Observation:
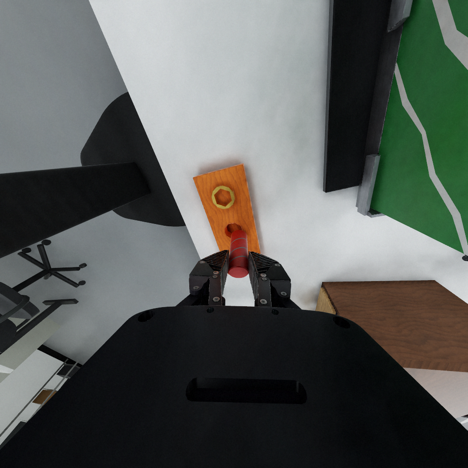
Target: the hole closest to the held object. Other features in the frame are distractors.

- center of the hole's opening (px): (233, 231)
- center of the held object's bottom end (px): (239, 235)
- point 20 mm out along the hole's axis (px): (231, 238)
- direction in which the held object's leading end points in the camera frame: [0.04, -0.66, 0.75]

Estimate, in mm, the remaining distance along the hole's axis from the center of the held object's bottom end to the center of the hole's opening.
Can't tell exactly at this size: roughly 0 to 14 mm. A closer look would help.
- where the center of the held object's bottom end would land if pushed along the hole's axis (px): (239, 234)

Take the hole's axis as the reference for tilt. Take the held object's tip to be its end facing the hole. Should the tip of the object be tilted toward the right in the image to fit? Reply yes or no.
yes

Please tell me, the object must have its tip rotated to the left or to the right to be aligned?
To the right.

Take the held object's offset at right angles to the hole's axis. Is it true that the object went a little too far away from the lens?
Yes

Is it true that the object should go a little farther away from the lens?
No

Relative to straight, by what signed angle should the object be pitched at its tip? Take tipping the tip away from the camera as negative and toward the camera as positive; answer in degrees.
-10°

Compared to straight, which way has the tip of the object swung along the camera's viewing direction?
Toward the camera
